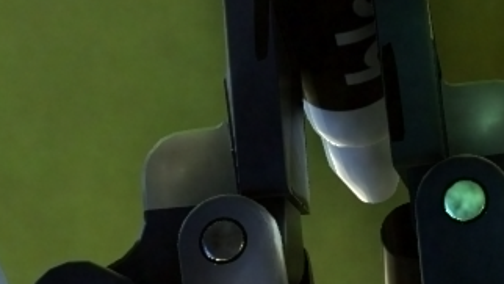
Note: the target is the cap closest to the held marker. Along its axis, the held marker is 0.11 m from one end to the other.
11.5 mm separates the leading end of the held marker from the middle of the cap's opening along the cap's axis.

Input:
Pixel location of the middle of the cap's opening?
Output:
x=418, y=229

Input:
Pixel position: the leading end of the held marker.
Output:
x=375, y=186

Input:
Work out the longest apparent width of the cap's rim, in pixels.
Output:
75 px

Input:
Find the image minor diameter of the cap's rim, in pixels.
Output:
57 px

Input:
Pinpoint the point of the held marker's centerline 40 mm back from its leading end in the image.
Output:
x=335, y=18

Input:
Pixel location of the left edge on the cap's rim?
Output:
x=381, y=235

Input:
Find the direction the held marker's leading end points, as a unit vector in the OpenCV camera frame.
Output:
[0.13, 0.65, 0.75]

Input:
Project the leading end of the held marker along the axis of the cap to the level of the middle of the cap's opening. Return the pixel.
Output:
x=382, y=226

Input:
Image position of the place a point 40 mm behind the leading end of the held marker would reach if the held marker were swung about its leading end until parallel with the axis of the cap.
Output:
x=343, y=10

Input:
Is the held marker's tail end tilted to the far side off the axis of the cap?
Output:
No

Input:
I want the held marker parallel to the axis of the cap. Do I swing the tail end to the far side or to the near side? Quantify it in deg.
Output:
Far side, 2.5 degrees

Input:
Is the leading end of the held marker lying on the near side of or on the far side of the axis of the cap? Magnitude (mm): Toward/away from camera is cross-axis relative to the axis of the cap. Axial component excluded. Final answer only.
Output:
Far side, 2.3 mm

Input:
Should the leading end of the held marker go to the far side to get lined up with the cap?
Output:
No

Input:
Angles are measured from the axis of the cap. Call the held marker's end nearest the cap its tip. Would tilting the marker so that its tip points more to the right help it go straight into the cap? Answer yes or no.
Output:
no

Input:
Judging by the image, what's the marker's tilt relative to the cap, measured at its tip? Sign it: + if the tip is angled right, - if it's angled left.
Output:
2.1°
